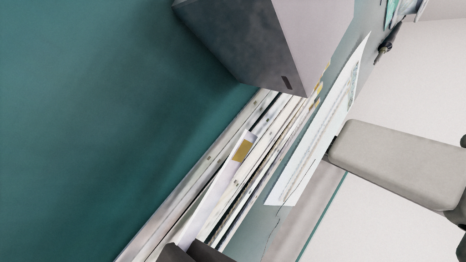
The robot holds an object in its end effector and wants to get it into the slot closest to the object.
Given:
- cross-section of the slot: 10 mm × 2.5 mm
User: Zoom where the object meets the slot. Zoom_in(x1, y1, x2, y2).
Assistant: zoom_in(180, 0, 380, 200)
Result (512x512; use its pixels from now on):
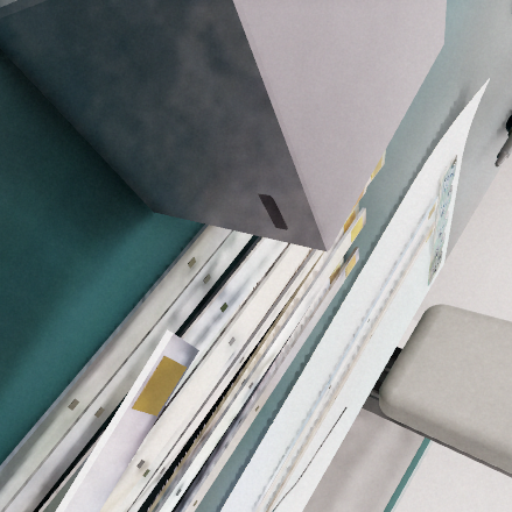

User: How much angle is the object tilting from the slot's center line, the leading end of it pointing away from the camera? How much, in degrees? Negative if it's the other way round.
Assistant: -2

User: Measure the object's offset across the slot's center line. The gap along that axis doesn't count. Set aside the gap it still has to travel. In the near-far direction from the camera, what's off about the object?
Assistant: It's too near the camera.
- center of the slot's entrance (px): [274, 213]
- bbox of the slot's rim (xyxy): [257, 193, 289, 230]
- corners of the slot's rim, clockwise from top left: [257, 193], [272, 195], [289, 230], [275, 227]
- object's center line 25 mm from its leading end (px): [102, 472]
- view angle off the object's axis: 89 degrees
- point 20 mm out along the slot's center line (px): [214, 319]
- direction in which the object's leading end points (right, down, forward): [0.52, -0.85, -0.03]
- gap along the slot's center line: 25 mm
